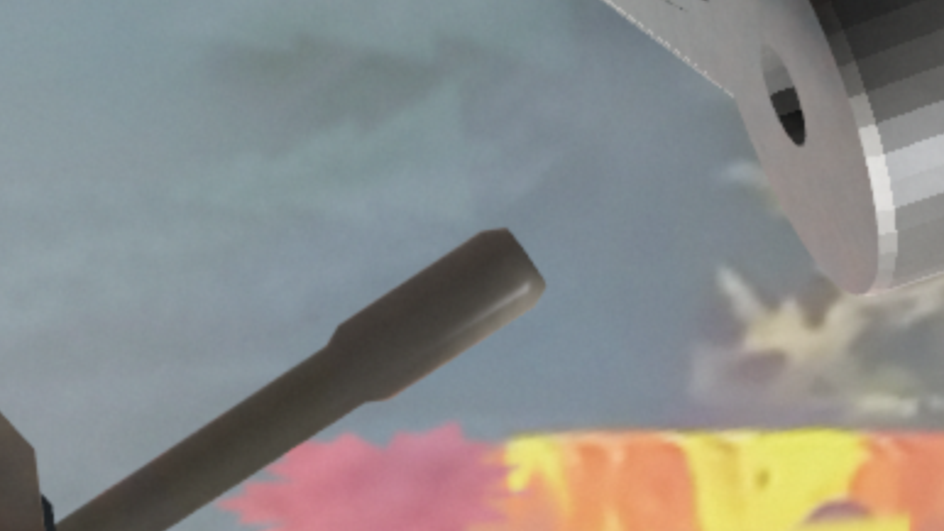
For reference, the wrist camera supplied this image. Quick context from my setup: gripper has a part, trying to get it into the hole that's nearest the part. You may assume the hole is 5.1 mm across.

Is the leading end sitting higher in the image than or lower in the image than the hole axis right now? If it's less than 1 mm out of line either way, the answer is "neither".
Lower
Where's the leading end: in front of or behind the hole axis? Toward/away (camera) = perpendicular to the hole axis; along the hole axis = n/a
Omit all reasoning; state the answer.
In front
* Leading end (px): x=525, y=256
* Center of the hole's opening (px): x=782, y=94
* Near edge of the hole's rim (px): x=795, y=88
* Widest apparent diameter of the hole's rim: 109 px
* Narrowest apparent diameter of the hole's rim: 27 px
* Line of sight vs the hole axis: 77.6°
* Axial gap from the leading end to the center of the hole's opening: 12.9 mm
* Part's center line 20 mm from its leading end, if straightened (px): x=136, y=395
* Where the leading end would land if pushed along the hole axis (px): x=814, y=154
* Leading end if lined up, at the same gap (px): x=502, y=198
